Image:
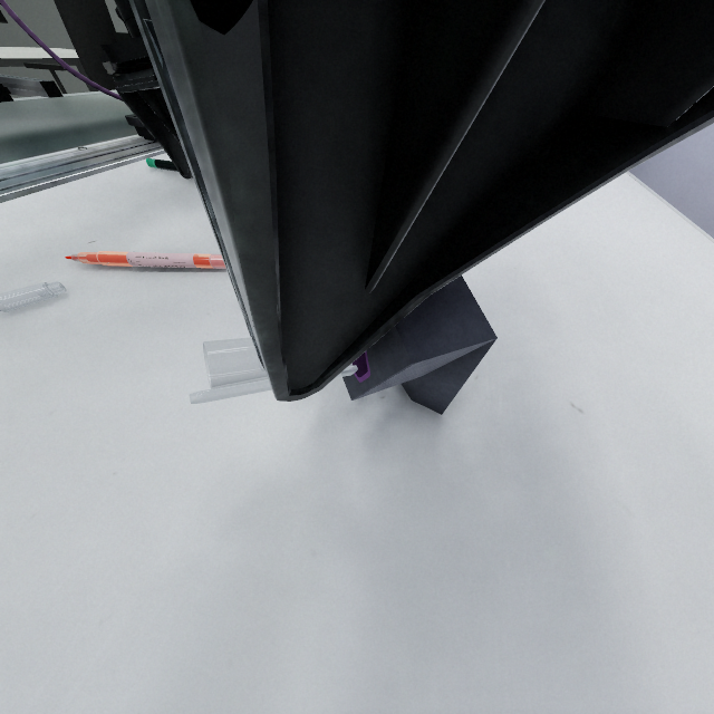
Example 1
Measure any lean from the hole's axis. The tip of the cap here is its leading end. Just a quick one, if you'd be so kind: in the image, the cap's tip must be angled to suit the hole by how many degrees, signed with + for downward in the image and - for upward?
-4°

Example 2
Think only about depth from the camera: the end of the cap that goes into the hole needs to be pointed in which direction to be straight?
Toward the camera

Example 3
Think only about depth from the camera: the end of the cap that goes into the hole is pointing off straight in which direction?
Away from the camera
